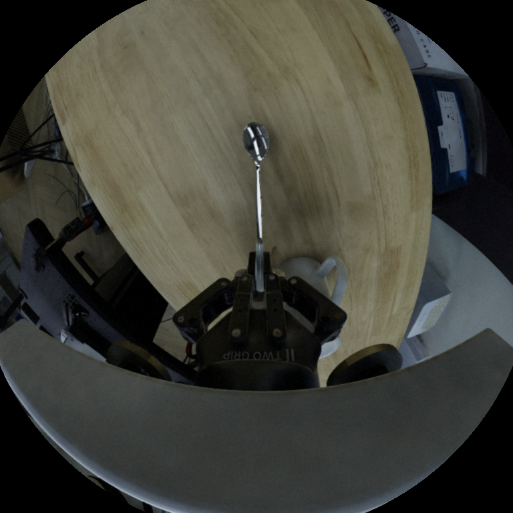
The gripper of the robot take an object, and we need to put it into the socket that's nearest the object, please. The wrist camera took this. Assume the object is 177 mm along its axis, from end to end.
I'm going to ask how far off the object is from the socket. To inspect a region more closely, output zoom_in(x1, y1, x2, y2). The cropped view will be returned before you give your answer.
zoom_in(210, 220, 310, 320)
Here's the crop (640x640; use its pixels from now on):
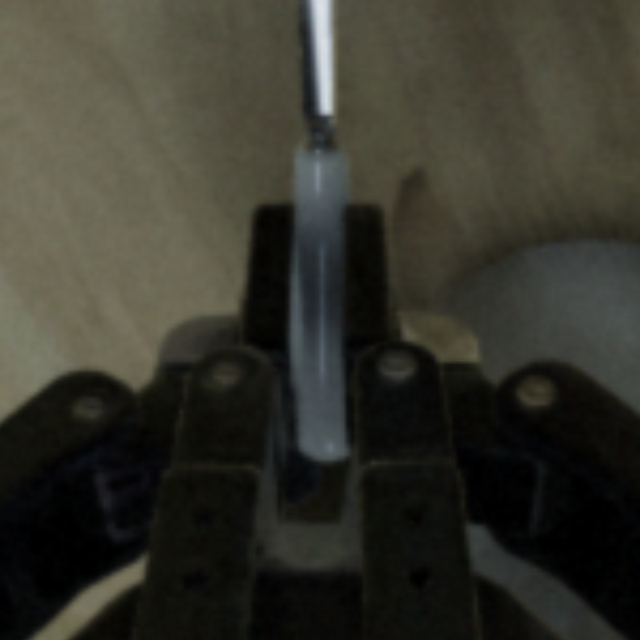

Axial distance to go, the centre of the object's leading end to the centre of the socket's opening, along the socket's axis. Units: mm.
2.8 mm

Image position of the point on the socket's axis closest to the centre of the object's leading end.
[277, 467]

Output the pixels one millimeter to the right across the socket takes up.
5.4

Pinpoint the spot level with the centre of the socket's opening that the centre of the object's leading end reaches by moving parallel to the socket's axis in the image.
[328, 466]

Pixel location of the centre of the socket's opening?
[279, 478]

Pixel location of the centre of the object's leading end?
[326, 455]

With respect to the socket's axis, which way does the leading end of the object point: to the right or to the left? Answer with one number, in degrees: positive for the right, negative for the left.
-6

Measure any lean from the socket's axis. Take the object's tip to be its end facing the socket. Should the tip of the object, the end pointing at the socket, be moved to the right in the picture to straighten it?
Yes

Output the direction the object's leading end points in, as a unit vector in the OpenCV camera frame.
[0.03, 0.89, 0.46]

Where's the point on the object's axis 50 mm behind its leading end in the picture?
[322, 210]

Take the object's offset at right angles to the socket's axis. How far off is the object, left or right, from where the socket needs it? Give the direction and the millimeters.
9.2 mm right

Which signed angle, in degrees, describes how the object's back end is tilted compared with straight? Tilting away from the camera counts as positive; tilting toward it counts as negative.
+6°

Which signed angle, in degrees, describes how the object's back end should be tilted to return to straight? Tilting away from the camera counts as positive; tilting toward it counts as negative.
-6°

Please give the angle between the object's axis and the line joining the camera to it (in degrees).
52°

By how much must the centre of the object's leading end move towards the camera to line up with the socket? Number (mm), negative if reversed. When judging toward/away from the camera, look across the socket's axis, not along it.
+1.2
